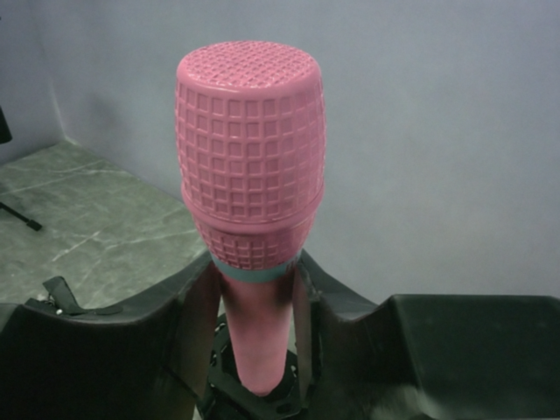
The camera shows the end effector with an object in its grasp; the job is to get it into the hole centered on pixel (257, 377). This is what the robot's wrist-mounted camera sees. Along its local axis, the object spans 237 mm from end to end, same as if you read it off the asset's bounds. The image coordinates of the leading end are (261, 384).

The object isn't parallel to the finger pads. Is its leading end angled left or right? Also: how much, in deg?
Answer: 0 degrees
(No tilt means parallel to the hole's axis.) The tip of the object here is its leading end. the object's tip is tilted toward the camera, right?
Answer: no
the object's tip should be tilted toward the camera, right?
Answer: yes
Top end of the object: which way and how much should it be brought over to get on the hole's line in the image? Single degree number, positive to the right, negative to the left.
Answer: 7°
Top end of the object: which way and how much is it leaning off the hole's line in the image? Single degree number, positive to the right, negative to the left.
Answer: -7°
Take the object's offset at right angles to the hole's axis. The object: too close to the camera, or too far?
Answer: Too close
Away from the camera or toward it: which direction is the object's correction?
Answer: Away from the camera.
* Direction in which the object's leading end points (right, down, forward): [-0.03, 0.72, 0.69]
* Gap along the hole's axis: 23.5 mm
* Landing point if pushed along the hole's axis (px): (258, 394)
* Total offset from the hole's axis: 13.2 mm
